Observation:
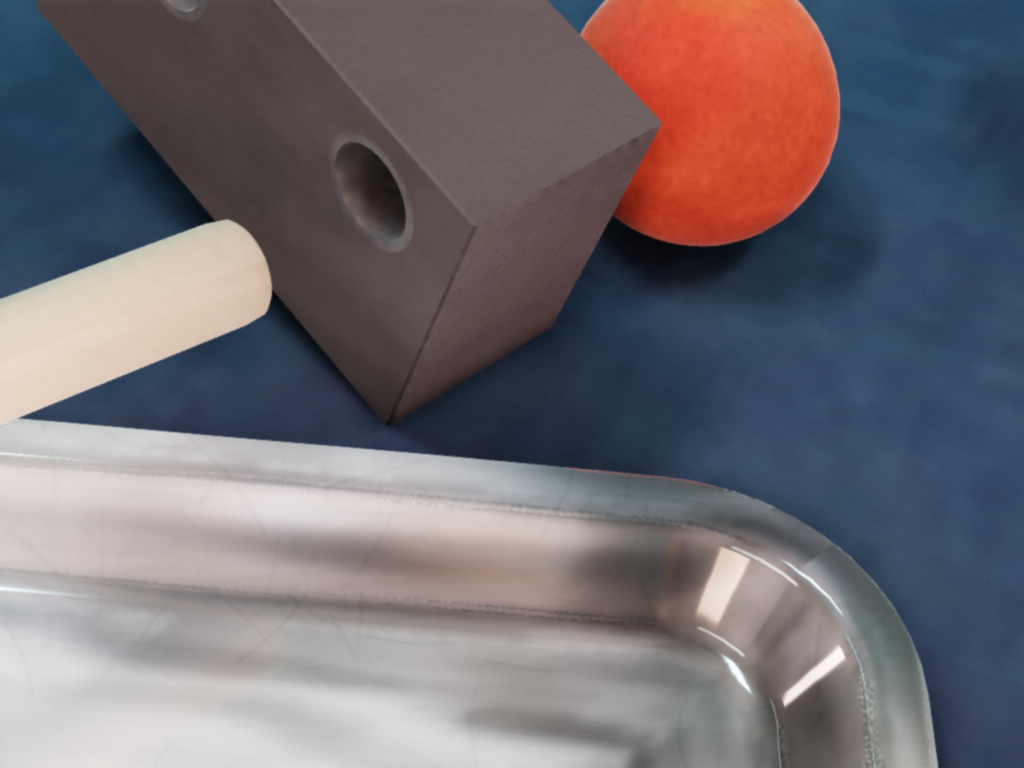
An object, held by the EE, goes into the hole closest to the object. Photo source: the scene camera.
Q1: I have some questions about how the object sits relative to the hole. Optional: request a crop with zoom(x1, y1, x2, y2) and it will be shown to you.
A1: zoom(0, 0, 560, 560)
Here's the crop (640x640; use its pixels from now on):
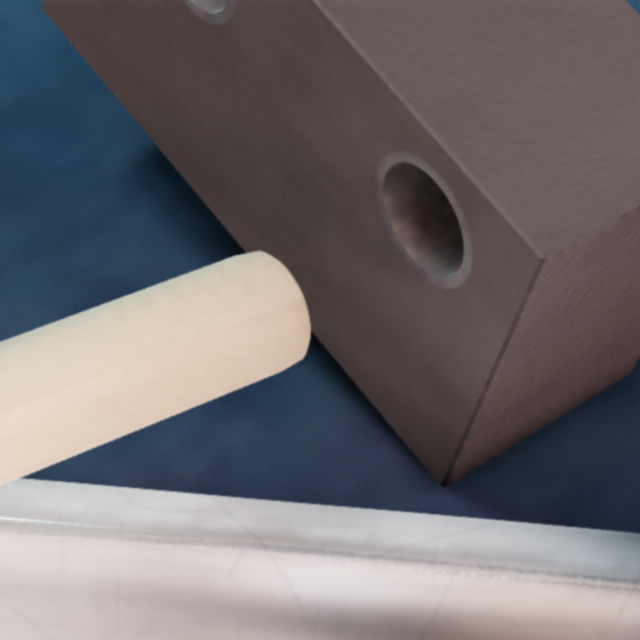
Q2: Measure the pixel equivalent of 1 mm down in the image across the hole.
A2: 7.2
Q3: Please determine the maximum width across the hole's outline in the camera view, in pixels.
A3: 125 px
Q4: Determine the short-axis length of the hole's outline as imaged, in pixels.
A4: 63 px
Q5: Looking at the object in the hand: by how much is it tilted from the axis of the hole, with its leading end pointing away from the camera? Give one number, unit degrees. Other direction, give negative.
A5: -1
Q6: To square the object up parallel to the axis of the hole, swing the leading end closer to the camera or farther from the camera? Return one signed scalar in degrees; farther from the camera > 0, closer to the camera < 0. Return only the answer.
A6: 1
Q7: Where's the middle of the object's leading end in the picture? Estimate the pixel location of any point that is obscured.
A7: [288, 302]
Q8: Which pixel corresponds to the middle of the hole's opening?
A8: [422, 220]
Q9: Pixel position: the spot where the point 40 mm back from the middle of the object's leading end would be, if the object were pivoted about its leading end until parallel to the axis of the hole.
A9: [33, 436]
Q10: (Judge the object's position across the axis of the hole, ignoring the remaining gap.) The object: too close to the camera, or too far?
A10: Too far
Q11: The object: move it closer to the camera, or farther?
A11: Closer
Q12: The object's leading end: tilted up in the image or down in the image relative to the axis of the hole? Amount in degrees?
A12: Down, 6 deg
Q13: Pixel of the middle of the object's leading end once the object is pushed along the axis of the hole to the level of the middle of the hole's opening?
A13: [423, 231]
